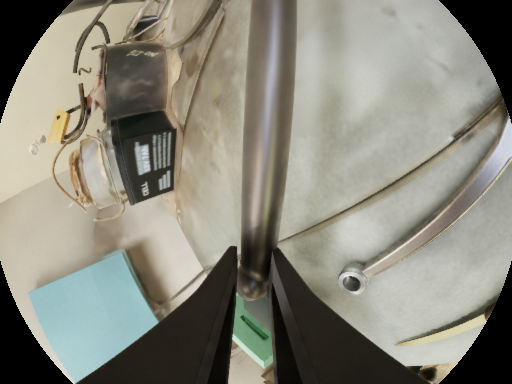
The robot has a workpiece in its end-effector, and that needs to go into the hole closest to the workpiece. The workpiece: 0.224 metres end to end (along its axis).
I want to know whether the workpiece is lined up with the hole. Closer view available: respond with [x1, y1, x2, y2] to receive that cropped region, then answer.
[170, 190, 360, 380]
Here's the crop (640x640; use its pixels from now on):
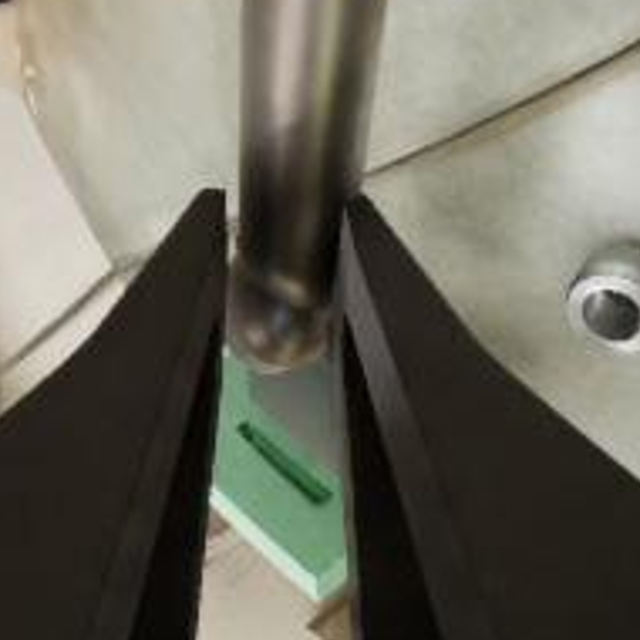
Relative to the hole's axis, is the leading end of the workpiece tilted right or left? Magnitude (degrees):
Left, 5.2°
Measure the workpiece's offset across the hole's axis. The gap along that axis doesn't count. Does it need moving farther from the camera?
Yes.
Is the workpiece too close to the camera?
Yes.
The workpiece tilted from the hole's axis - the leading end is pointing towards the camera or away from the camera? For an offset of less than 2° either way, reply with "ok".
ok
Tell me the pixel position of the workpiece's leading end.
[296, 438]
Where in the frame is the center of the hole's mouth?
[280, 463]
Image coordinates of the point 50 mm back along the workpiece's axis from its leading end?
[307, 306]
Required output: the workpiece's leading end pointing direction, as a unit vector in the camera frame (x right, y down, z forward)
[-0.03, 0.91, 0.41]
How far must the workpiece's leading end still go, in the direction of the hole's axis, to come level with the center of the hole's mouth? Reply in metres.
0.0273 m
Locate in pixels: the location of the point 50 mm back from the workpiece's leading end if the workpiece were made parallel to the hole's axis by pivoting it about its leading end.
[278, 304]
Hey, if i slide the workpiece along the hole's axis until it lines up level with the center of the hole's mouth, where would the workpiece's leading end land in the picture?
[303, 482]
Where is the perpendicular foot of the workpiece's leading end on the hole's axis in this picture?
[271, 417]
